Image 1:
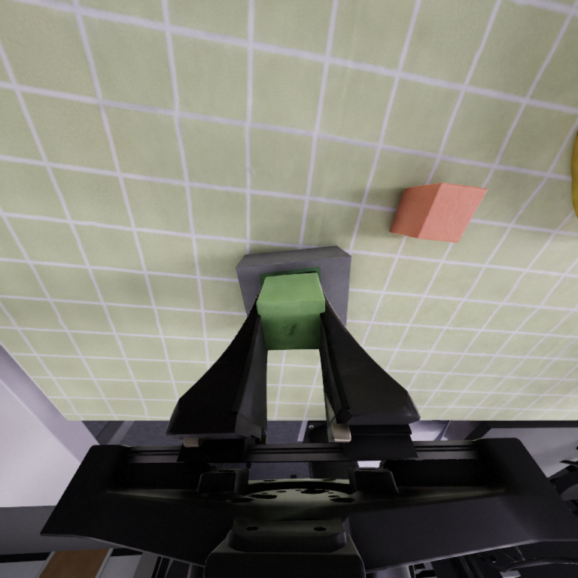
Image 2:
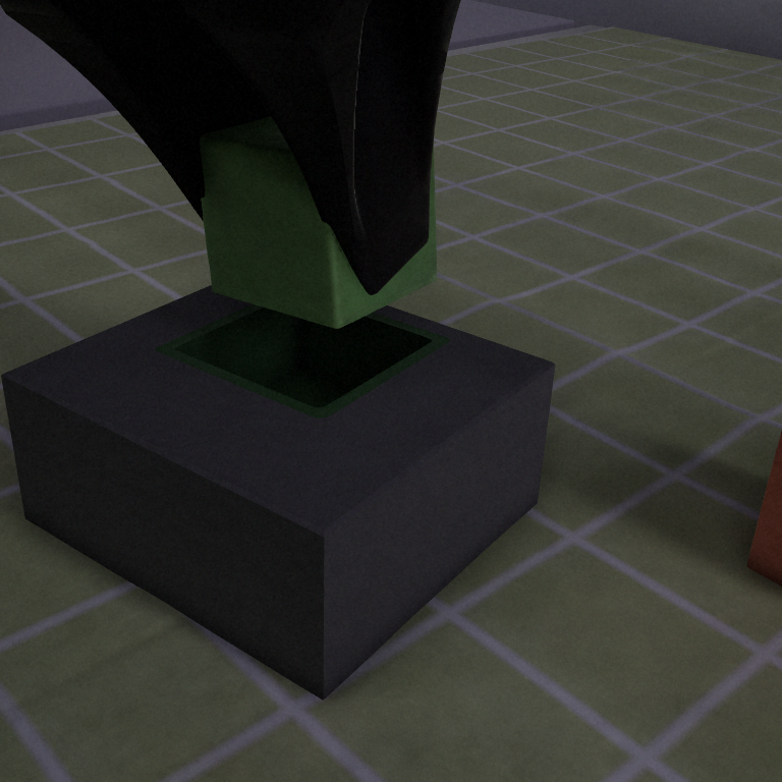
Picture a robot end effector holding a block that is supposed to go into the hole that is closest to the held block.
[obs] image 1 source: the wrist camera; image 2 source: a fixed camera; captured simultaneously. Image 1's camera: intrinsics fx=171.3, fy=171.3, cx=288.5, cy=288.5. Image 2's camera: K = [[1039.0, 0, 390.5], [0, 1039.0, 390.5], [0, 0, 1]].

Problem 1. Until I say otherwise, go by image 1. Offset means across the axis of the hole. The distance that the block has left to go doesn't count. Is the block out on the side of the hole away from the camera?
No
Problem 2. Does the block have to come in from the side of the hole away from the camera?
No
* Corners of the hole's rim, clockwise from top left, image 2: [173, 348], [295, 291], [434, 340], [318, 410]
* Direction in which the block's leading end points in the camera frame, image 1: [0.02, -0.43, 0.90]
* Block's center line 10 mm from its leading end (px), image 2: [324, 241]
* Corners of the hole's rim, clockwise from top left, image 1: [262, 275], [316, 270], [317, 314], [269, 319]
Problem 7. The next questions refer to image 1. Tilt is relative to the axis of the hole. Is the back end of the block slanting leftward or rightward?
It slants leftward.
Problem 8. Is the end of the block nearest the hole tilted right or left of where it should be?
right
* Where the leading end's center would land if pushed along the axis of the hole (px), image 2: [325, 334]
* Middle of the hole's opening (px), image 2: [305, 344]
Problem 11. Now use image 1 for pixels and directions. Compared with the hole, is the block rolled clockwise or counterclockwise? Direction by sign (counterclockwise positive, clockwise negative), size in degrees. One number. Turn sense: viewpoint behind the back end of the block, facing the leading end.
-1.4
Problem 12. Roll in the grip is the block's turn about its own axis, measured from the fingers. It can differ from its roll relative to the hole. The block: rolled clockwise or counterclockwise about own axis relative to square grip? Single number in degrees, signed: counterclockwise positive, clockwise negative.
-0.8
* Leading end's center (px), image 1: [292, 296]
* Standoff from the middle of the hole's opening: 12 mm
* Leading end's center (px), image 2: [325, 285]
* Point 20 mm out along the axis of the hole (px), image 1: [293, 310]
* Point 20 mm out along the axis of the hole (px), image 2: [305, 258]
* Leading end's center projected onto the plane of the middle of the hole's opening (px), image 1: [291, 289]
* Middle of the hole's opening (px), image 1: [291, 296]
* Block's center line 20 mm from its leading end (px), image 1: [292, 312]
